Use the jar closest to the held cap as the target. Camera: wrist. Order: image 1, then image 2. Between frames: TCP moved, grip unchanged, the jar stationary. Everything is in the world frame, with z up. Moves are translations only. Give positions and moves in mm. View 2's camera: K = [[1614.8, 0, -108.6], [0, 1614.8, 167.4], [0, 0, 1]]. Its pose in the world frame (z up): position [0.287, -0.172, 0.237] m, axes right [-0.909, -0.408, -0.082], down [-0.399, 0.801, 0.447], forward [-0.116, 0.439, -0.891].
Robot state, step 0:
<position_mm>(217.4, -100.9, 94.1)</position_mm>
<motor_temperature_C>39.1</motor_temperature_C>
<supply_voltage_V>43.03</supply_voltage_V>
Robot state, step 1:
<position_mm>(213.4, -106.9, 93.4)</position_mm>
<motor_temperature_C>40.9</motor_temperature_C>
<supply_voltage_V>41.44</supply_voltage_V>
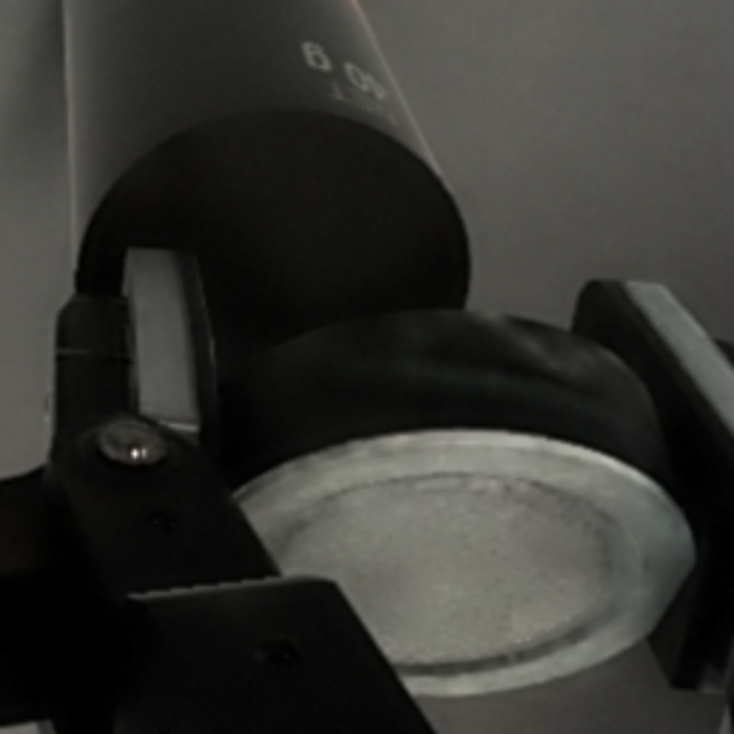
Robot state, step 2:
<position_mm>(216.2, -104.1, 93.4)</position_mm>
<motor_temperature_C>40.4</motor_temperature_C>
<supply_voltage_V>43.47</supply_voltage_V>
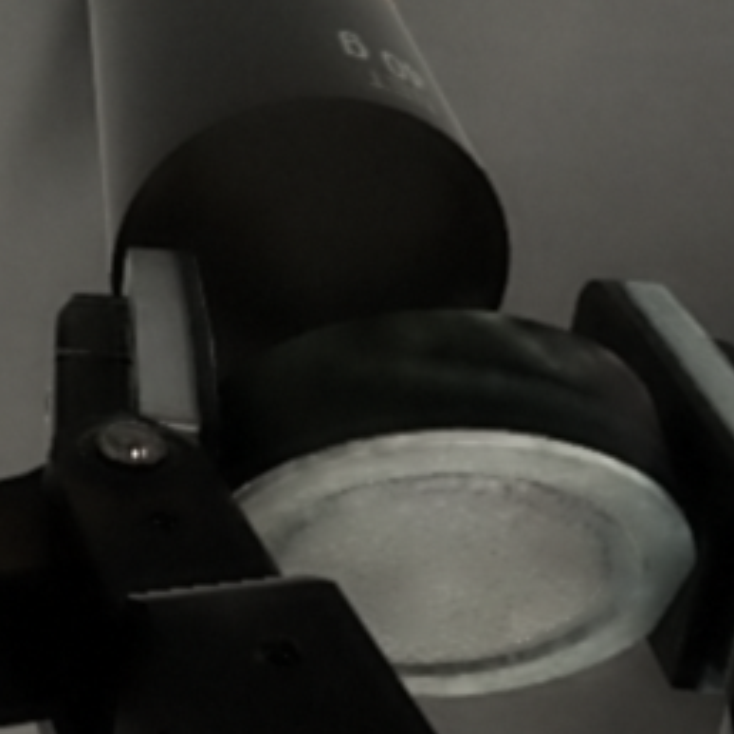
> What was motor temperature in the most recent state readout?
40.4 C
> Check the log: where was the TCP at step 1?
(213.4, -106.9, 93.4)
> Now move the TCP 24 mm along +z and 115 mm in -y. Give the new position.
(216.2, -219.1, 117.4)
